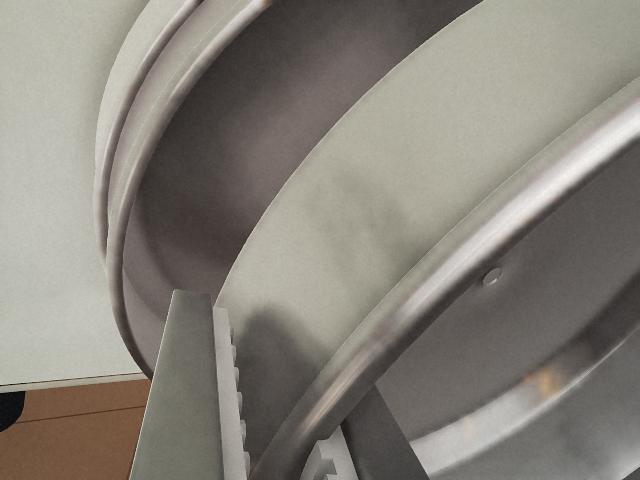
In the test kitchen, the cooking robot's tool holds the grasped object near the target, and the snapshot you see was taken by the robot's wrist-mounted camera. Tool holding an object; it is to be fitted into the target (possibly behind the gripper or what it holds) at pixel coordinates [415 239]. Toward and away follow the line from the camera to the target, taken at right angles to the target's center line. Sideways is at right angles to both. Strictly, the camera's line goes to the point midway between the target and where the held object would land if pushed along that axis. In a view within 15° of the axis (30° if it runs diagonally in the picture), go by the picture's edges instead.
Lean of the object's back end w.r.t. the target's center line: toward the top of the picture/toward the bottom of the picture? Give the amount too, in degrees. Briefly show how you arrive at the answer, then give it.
Leading end at (487, 272)
30 mm back along its center line: (583, 367)
If it were straight, that would be at (585, 363)
The difference has a component of 3.3 px toward the bottom of the picture
At about 5.04 px/mm, that's 3.3 / 5.04 = 0.7 mm
Its back end leans asin(0.7 / 30) = 1° that way, so its leading end points toward the top of the picture
Answer: 1° down
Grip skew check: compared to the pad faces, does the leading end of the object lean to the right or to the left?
left
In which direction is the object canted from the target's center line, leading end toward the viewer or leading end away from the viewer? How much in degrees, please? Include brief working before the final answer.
If it were straight, the object would be seen about 60° from end-on
It's seen about 62° from end-on
Its back end leans 62 - 60 = 2° away from the viewer, so its leading end points toward the viewer
Answer: 2° toward
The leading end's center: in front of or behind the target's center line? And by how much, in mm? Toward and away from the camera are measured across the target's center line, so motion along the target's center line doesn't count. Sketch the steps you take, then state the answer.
Leading end at (487, 272), target at (415, 239)
Gap along the axis ≈ 21.8 mm
Pushed straight in, it lands at (435, 222)
Its miss has a component of 1.7 px away from the viewer
Scale that way ≈ 2.26 px/mm
Offset = 1.7 / 2.26 = 0.8 mm
Answer: 0.8 mm behind
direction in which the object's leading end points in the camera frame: [-0.43, -0.60, 0.67]
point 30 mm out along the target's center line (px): (487, 313)
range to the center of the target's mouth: 14.3 cm
